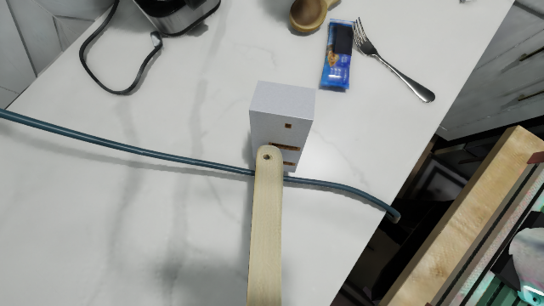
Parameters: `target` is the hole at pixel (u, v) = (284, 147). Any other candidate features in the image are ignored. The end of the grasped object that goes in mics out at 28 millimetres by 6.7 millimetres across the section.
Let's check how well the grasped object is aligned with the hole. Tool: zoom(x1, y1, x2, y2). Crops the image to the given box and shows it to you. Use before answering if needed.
zoom(210, 120, 320, 230)
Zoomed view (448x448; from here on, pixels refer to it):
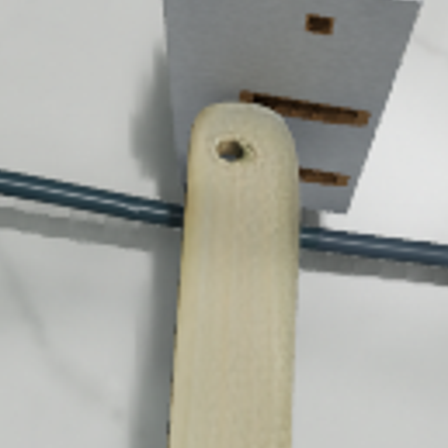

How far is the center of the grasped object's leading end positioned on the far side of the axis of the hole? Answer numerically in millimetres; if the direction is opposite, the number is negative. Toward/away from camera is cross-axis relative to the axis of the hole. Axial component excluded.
1.7

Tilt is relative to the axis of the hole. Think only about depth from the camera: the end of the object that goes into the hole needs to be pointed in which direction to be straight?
Toward the camera

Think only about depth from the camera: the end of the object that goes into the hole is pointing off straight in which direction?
Away from the camera

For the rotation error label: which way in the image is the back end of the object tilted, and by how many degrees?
Right, 9°

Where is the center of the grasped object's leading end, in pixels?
x=242, y=108

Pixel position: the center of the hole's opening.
x=303, y=110

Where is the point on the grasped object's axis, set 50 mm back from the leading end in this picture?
x=240, y=265

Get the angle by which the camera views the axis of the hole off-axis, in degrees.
56 deg

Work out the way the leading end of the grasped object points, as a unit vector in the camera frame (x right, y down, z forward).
[0.00, -0.74, 0.67]

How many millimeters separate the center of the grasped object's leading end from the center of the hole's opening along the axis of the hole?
2.1 mm

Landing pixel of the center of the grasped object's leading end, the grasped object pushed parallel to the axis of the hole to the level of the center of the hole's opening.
x=243, y=102
